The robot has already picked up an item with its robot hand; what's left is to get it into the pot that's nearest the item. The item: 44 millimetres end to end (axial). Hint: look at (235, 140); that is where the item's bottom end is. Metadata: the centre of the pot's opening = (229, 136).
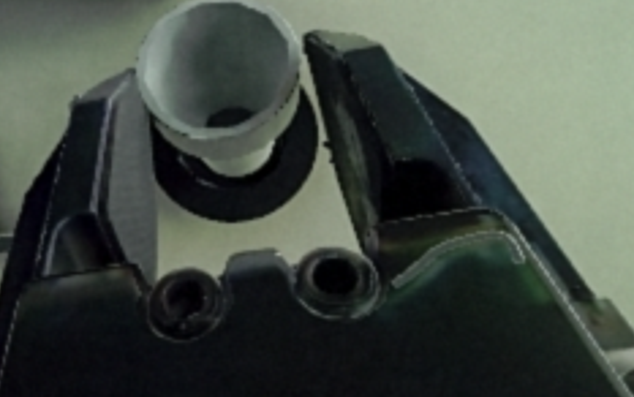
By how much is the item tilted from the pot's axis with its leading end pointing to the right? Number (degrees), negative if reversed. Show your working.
Leading end at (235, 140)
30 mm back along its center line: (223, 92)
If it were straight, that would be at (235, 154)
The difference has a component of 12.6 px to the left
At about 4.59 px/mm, that's 12.6 / 4.59 = 2.7 mm
Its tail end leans asin(2.7 / 30) = 5° that way, so its leading end points to the right
Answer: +5

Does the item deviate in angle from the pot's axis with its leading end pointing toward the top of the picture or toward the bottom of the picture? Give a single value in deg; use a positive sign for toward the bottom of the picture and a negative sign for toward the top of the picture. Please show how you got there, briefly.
Leading end at (235, 140)
30 mm back along its center line: (223, 92)
If it were straight, that would be at (235, 154)
The difference has a component of 61.3 px toward the top of the picture
At about 4.56 px/mm, that's 61.3 / 4.56 = 13.4 mm
Its tail end leans asin(13.4 / 30) = 27° that way, so its leading end points toward the bottom of the picture
Answer: +27
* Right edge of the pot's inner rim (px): (283, 136)
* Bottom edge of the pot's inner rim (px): (229, 189)

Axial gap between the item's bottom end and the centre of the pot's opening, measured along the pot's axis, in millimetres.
Can't tell exactly when looking along the axis: about 3 to 19 mm. A side view would settle it.
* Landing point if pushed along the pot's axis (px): (235, 138)
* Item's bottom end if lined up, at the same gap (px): (229, 138)
